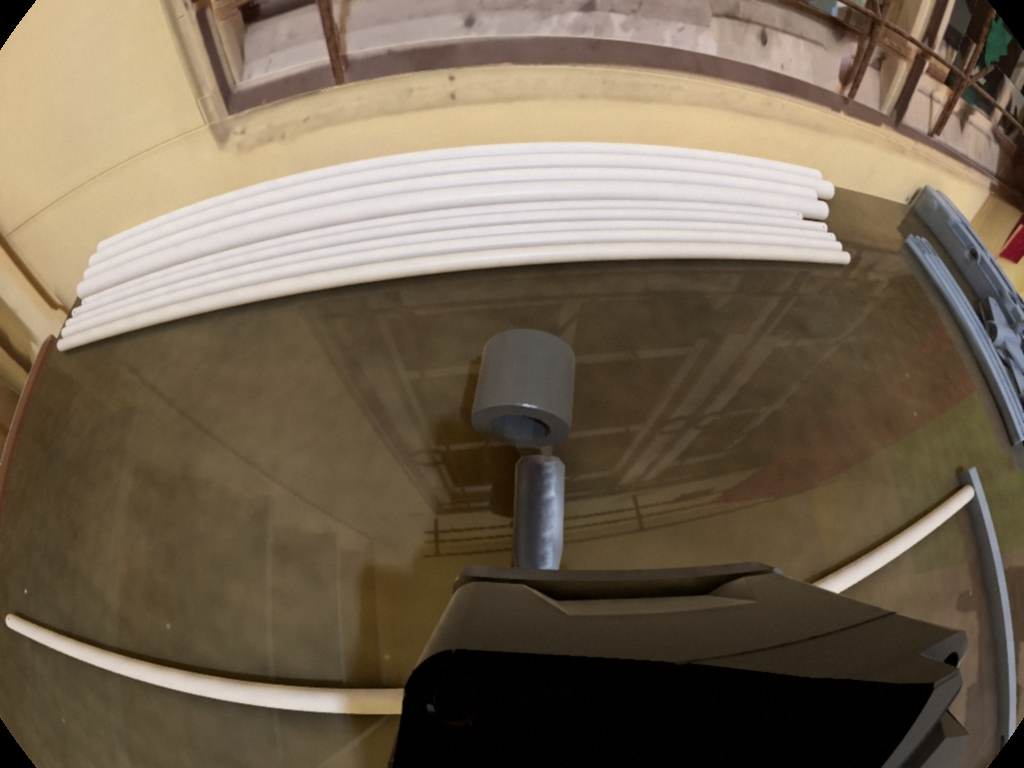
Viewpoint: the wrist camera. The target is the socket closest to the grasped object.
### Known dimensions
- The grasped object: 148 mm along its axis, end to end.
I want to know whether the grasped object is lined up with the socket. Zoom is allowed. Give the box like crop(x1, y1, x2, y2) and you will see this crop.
crop(430, 370, 660, 600)
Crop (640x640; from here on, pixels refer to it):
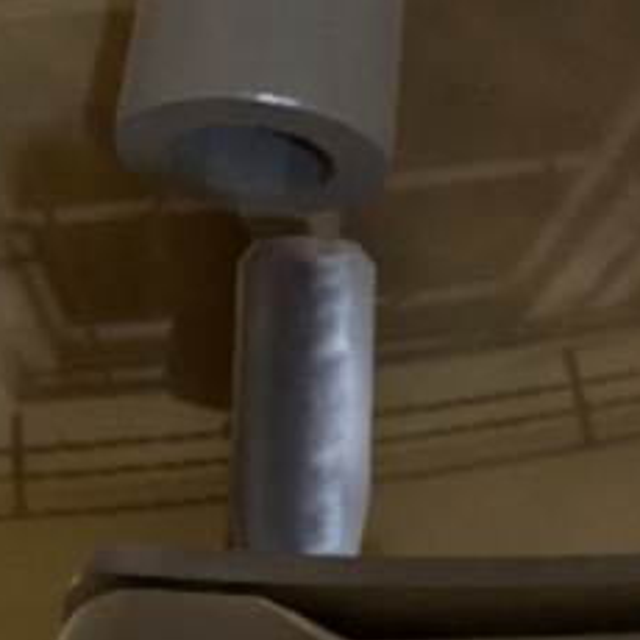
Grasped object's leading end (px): (307, 243)
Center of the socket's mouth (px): (251, 162)
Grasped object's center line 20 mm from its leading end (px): (303, 404)
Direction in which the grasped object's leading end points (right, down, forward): [0.03, -0.95, 0.30]
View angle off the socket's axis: 66 degrees
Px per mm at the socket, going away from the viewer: 3.3
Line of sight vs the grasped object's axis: 83 degrees
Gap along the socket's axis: 8.7 mm
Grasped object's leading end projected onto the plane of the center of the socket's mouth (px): (313, 180)
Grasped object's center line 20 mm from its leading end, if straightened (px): (290, 399)

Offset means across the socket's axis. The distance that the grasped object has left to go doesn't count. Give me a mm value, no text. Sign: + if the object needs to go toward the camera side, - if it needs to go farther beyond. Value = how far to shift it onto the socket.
3.4

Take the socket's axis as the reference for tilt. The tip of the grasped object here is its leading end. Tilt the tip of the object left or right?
Right

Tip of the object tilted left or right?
Left

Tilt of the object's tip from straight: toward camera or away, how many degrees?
Toward, 13°

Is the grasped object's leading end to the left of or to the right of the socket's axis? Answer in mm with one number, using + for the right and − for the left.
8.1

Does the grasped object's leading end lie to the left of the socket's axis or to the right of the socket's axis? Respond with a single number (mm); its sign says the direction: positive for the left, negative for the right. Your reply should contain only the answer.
-8.1
